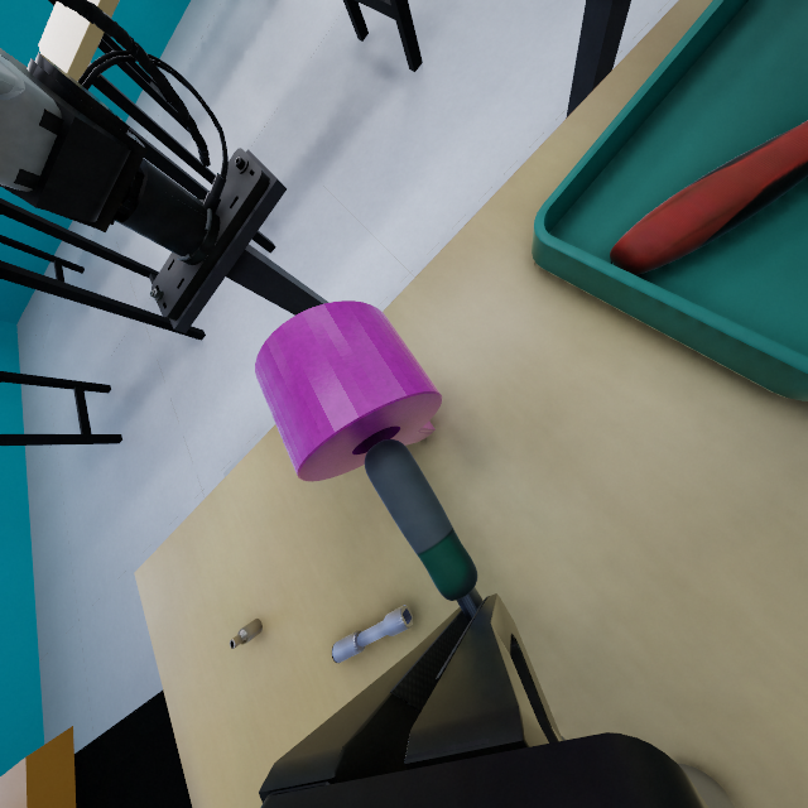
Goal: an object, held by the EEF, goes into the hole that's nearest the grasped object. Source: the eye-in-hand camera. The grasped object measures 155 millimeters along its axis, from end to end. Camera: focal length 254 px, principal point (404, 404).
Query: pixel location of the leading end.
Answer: (378, 444)
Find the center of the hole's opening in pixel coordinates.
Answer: (377, 440)
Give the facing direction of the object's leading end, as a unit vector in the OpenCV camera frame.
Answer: [-0.52, -0.80, 0.30]
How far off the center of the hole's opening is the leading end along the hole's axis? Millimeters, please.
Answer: 1 mm
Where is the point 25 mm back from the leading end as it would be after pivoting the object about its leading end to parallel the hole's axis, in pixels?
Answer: (404, 491)
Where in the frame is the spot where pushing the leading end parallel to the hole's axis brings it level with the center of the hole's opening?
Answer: (376, 441)
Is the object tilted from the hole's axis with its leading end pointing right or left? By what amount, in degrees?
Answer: 1 degree left
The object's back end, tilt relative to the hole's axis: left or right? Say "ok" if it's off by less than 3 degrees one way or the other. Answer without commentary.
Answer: ok
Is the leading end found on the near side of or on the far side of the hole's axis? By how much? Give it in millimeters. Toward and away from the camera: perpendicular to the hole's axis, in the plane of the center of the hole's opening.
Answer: Unclear from this view: somewhere between 0 mm and 10 mm to the far side. A closer look or another angle would help.
